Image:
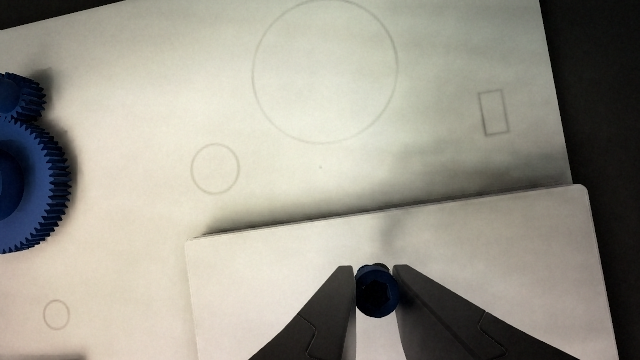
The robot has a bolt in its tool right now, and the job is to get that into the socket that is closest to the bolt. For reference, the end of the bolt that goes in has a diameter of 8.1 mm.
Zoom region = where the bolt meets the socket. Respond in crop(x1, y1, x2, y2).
crop(310, 220, 410, 320)
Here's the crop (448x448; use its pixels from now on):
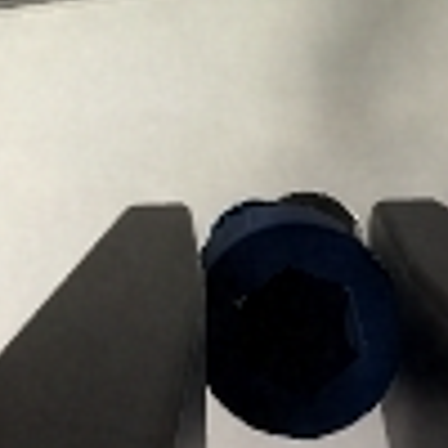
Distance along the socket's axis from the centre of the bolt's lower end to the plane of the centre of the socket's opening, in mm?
Hard to tell from nearly end-on: roughly 2 to 18 mm. A side view would settle it.
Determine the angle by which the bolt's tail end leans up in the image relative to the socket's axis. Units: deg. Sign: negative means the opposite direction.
4
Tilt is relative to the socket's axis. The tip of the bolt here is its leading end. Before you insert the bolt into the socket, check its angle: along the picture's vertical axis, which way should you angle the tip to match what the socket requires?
Up
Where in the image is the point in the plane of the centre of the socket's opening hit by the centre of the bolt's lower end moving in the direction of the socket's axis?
[260, 222]
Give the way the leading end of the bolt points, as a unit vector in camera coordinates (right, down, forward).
[0.05, 0.10, 0.99]
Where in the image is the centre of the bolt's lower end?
[258, 252]
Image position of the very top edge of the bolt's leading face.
[257, 197]
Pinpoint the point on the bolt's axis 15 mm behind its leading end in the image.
[276, 288]
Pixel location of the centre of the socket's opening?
[308, 247]
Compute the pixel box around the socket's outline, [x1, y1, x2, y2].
[253, 192, 363, 302]
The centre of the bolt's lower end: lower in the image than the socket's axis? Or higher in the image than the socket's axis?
higher
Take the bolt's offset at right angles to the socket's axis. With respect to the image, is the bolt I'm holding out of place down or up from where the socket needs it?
up
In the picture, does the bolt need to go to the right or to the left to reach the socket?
It needs to go to the right.
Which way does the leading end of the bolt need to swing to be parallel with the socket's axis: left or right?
right
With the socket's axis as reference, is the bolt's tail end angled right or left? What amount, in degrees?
6° right
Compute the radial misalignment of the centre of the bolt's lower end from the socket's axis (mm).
4.3
